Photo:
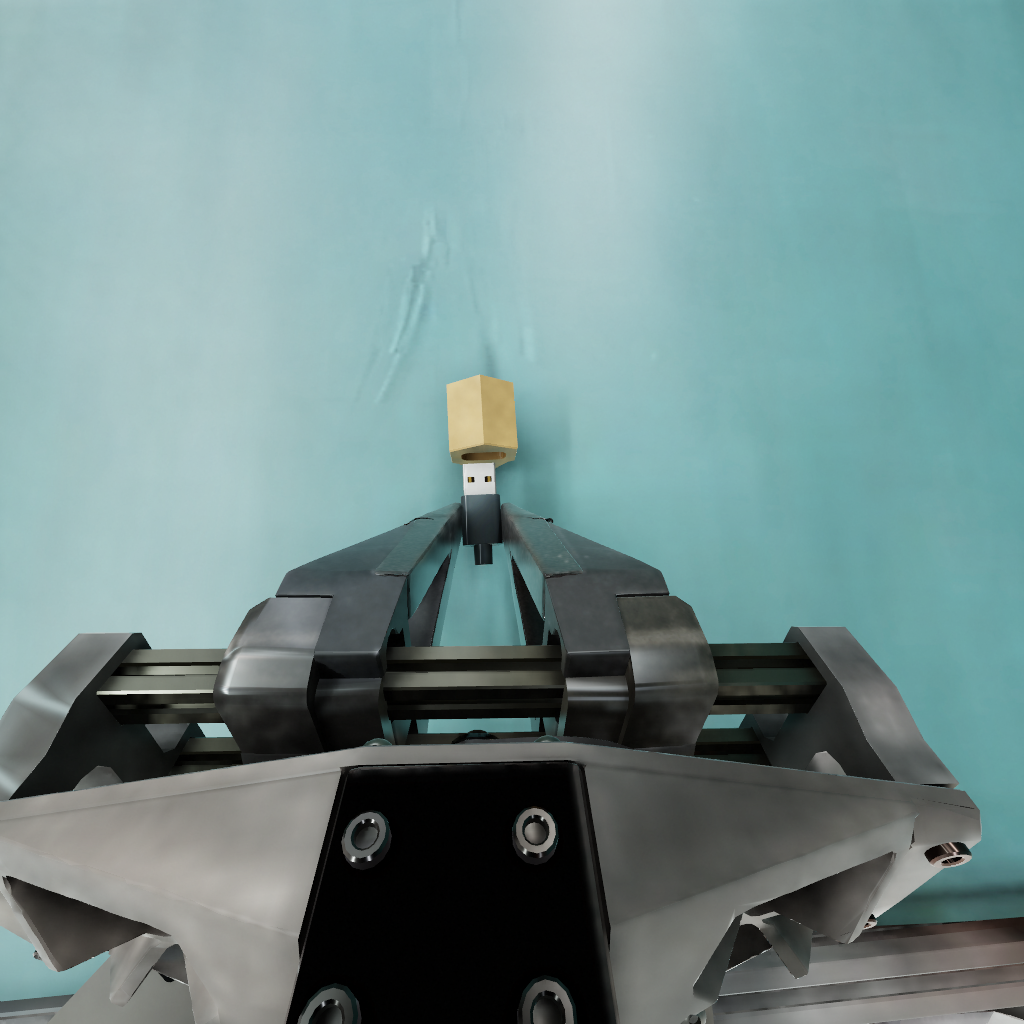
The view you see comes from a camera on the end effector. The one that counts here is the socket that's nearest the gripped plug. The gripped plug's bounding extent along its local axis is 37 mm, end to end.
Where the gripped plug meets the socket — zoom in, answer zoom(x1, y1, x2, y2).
zoom(370, 390, 580, 600)
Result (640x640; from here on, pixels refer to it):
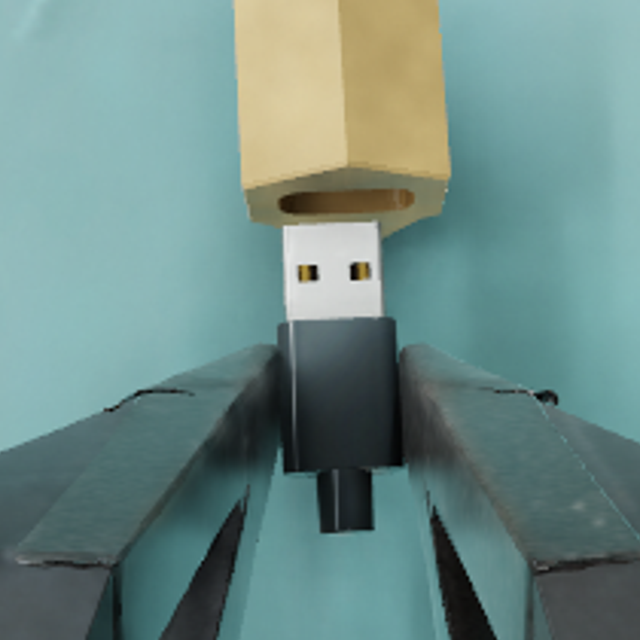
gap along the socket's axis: 5.0 mm
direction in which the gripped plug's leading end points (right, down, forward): [-0.06, -0.98, 0.19]
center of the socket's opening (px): [346, 202]
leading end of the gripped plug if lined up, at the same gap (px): [348, 240]
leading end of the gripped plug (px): [331, 229]
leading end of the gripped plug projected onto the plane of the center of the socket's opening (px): [329, 189]

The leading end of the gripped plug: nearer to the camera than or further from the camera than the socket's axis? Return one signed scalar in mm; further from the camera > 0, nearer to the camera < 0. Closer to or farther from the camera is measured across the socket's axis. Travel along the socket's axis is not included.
-5.5

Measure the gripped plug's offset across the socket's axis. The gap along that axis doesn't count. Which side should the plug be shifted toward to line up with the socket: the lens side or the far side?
the far side
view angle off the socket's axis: 73°
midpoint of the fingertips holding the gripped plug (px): [340, 380]

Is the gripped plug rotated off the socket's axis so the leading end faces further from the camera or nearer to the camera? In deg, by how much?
further, 1°
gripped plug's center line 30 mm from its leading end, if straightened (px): [345, 474]

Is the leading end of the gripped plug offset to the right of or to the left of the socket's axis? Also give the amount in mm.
left, 2.0 mm
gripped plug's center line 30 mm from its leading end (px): [344, 474]
